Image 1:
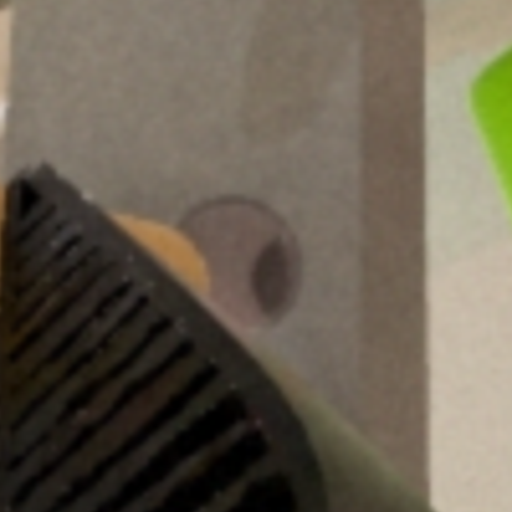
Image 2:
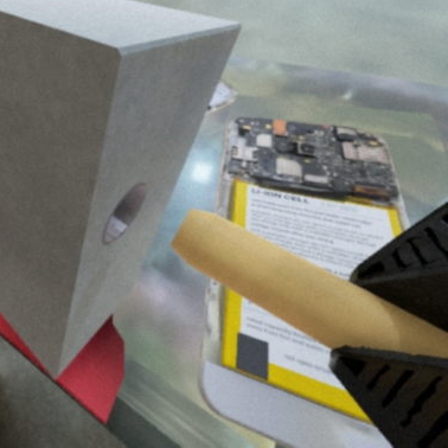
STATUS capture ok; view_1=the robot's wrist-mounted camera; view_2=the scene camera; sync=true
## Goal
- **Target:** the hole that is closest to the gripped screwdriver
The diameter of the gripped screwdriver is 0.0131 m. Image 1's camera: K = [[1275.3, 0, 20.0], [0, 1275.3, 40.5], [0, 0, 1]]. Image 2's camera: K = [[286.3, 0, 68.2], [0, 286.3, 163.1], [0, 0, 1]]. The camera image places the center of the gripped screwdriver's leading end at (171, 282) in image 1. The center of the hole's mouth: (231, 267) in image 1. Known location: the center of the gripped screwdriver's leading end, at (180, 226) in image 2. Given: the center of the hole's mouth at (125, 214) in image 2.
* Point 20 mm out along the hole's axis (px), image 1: (181, 256)
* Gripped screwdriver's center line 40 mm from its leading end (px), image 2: (396, 346)
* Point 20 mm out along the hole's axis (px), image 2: (200, 264)
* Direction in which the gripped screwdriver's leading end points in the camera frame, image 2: [-0.80, -0.44, 0.41]
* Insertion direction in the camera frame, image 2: [-0.72, -0.46, 0.52]
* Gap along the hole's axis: 12.2 mm
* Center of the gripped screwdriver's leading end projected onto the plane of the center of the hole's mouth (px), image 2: (136, 199)
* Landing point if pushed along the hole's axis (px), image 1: (202, 287)

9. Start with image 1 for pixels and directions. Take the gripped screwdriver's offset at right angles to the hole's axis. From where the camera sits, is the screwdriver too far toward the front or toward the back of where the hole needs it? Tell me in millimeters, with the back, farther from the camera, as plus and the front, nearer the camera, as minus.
+3.5 mm

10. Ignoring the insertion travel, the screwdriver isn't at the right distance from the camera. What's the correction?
Bring it closer to the camera.

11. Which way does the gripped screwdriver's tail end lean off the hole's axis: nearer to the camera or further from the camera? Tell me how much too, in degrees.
Further, 8 degrees

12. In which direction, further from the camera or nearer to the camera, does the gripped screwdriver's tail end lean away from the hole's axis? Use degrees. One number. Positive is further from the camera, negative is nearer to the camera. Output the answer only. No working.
8

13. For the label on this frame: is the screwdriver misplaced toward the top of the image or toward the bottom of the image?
Bottom
